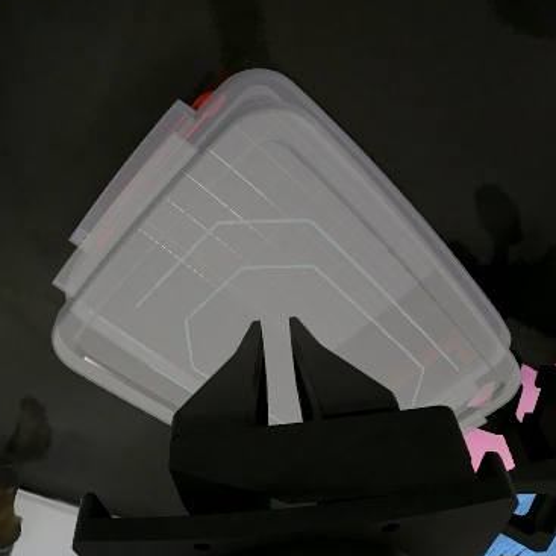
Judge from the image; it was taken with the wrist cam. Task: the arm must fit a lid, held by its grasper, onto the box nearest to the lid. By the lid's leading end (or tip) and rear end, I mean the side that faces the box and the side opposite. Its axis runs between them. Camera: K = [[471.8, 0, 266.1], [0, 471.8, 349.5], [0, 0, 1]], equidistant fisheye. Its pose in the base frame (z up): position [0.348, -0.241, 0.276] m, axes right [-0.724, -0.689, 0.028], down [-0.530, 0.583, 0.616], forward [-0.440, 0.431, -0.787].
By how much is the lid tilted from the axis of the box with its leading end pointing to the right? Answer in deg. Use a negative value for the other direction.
-1
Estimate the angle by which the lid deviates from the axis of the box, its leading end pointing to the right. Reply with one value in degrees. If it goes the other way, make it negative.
-1
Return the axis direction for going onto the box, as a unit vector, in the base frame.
[0.00, 0.00, -1.00]
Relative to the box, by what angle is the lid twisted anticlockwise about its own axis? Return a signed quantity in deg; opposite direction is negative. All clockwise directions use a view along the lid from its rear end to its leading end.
-1
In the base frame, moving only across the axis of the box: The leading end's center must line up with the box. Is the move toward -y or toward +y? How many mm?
-y, 7.0 mm
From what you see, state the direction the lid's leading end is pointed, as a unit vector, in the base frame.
[0.06, -0.03, -1.00]
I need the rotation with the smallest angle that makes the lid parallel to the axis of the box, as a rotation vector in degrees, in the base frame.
[2, 4, 0]
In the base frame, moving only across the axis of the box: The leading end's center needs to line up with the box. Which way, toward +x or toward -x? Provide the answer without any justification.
+x
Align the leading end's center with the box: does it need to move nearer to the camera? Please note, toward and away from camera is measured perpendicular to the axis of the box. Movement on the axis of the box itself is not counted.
yes
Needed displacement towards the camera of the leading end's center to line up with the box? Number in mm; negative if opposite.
+11.5
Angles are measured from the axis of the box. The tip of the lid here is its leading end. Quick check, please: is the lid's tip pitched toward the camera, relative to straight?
Yes
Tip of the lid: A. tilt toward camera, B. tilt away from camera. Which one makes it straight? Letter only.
B
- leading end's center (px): (311, 357)
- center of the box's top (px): (306, 325)
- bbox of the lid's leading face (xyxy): [41, 74, 526, 493]
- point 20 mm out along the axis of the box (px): (311, 353)
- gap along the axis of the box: 8.9 mm
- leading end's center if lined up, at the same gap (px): (308, 337)
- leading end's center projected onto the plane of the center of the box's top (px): (309, 345)
